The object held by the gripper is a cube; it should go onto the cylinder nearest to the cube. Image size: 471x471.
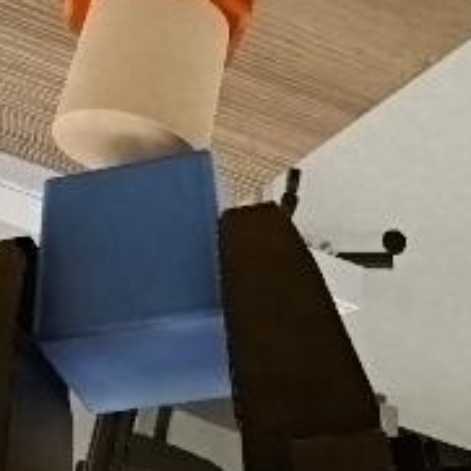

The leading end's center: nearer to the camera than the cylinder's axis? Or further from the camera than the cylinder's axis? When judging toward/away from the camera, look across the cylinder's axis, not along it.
Further
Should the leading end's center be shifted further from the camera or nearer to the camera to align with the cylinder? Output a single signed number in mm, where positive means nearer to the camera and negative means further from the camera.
2.6
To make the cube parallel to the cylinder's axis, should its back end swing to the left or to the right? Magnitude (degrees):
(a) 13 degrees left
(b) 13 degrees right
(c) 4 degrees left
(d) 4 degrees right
a
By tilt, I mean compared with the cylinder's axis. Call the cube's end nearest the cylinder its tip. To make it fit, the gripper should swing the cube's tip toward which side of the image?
Right
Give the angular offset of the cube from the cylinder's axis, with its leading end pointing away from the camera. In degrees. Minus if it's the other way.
15
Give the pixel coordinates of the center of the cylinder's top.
[126, 152]
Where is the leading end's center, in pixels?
[146, 207]
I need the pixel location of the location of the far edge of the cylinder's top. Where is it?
[120, 182]
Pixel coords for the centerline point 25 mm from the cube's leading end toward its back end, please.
[151, 344]
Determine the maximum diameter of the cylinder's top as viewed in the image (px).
158 px
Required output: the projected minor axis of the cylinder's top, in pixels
65 px
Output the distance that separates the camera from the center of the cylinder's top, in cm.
15.3 cm
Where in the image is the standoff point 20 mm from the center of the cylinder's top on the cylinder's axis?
[99, 258]
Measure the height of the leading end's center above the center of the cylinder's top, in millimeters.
8.2 mm
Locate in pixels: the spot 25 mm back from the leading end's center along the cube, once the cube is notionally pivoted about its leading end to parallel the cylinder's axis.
[112, 352]
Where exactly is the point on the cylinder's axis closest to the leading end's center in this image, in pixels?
[115, 193]
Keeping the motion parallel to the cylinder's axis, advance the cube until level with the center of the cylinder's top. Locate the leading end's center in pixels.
[155, 165]
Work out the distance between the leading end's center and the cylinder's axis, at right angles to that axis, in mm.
6.3 mm
